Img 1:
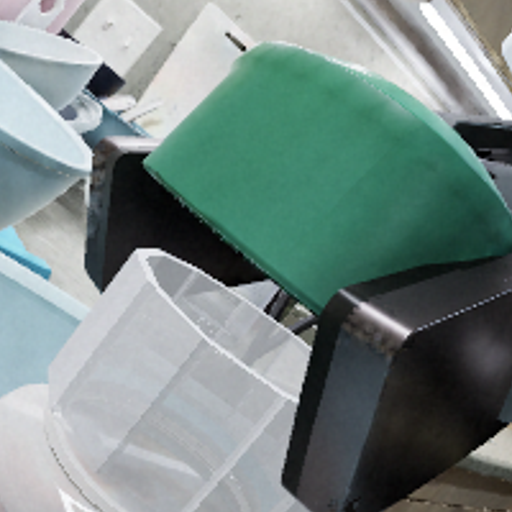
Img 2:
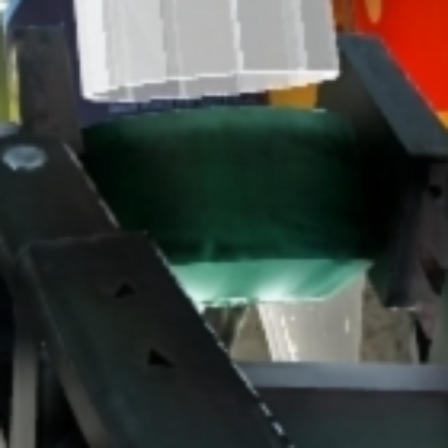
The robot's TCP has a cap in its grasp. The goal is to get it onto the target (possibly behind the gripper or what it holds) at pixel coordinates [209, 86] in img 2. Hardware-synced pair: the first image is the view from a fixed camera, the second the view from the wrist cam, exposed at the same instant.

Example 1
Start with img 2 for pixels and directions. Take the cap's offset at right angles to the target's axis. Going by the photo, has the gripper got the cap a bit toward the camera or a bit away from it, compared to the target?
A bit away from the camera, 2 mm.
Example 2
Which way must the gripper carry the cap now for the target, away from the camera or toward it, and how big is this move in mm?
Toward the camera, 2 mm.
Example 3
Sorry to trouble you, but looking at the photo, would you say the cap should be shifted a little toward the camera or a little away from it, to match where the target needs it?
toward
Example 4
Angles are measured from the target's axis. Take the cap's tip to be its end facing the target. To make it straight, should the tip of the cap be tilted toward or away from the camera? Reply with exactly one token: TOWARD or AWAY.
TOWARD
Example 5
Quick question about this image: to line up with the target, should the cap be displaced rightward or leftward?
It should be displaced rightward.
